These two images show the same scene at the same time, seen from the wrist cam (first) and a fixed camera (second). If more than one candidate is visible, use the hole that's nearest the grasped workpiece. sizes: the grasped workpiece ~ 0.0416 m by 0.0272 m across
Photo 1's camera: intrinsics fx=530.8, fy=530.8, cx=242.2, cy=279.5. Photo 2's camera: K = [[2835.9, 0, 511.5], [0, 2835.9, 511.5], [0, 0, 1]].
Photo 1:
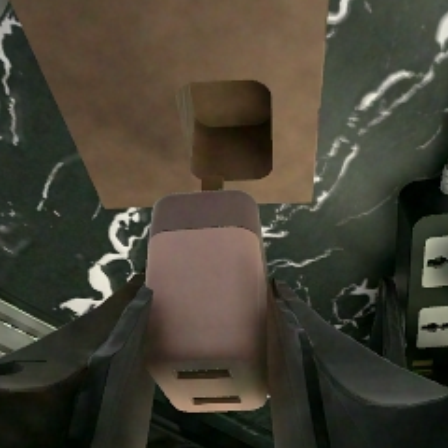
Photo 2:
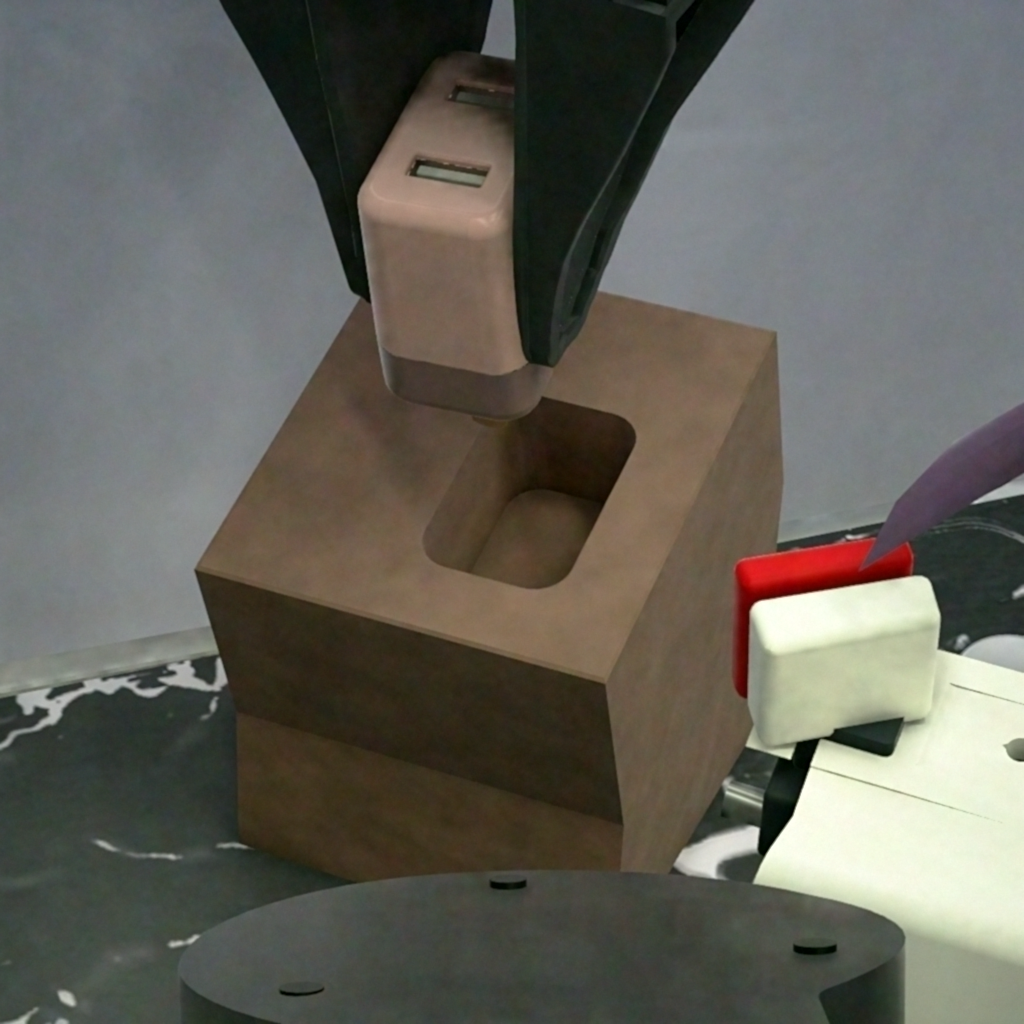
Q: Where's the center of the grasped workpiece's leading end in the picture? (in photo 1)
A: (216, 190)
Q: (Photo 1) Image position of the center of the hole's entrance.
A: (227, 136)
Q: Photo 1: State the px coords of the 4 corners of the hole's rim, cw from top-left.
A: (172, 83), (271, 78), (272, 179), (193, 182)
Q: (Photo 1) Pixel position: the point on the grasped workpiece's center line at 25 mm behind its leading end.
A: (213, 261)
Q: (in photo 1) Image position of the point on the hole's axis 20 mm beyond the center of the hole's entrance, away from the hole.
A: (226, 184)
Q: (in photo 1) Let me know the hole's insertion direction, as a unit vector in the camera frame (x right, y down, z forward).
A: [0.01, -0.86, 0.50]
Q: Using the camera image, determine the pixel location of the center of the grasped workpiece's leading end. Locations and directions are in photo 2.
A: (503, 398)
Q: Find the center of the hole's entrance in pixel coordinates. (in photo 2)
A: (530, 488)
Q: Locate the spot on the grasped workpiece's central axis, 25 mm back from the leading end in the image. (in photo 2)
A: (489, 295)
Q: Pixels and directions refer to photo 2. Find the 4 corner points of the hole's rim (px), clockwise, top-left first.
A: (504, 386), (647, 421), (557, 597), (409, 557)
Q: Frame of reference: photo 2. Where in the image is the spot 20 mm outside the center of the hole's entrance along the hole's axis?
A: (518, 413)
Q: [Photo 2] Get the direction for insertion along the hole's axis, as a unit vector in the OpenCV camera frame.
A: [0.10, 0.64, 0.76]
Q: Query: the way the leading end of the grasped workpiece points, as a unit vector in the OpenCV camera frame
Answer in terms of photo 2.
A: [0.09, 0.65, 0.75]
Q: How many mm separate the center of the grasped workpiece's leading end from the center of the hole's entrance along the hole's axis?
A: 23 mm
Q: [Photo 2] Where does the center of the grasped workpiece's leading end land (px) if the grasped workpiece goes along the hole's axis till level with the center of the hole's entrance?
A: (516, 483)
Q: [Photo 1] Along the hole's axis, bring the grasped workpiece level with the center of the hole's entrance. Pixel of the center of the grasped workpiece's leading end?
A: (218, 135)
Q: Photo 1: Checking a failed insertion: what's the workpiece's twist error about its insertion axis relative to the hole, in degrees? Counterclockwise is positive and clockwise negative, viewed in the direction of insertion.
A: 3.5°
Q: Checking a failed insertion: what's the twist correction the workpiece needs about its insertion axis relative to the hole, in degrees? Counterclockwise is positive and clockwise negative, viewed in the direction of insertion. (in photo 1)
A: -3.5°
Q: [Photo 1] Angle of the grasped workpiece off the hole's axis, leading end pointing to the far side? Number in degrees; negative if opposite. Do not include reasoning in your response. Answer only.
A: 0.9
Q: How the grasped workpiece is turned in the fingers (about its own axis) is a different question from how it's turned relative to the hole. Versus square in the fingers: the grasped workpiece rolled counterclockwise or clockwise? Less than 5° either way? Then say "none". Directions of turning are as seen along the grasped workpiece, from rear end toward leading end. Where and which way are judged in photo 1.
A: Counterclockwise
